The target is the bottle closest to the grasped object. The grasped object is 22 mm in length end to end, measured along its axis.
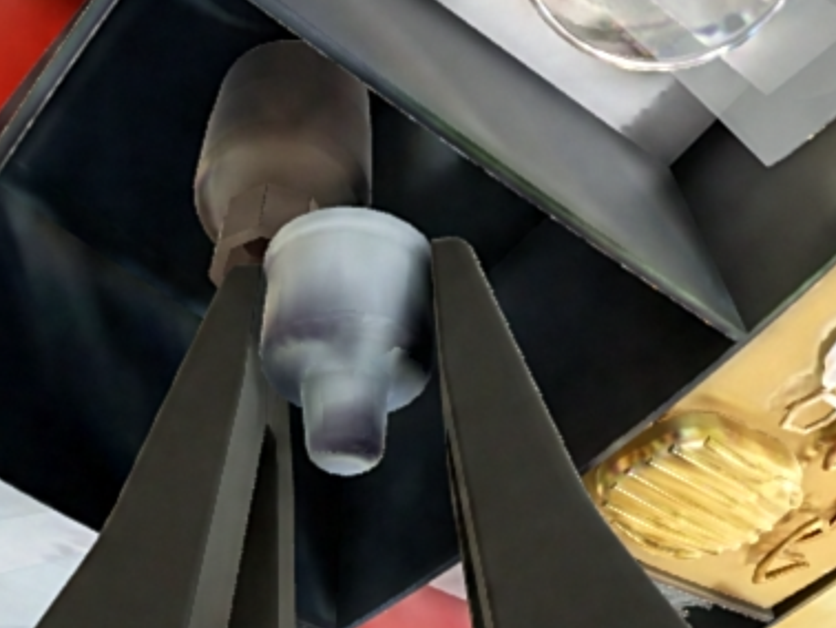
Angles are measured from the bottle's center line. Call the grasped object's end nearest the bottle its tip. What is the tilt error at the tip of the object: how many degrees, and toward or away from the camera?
12° toward the camera
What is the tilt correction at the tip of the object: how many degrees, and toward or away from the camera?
12° away from the camera
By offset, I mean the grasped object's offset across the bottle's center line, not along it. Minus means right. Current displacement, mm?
-8.5 mm
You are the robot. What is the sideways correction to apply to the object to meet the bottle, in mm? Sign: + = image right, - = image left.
-8.5 mm
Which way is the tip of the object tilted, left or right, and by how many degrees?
Left, 2 degrees
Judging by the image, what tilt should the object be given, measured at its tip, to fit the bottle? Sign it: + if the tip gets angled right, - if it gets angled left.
2°
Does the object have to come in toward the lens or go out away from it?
out
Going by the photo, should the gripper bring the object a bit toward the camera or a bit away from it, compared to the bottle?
A bit away from the camera, 7.5 mm.
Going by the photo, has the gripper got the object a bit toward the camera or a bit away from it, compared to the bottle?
A bit toward the camera, 7.5 mm.
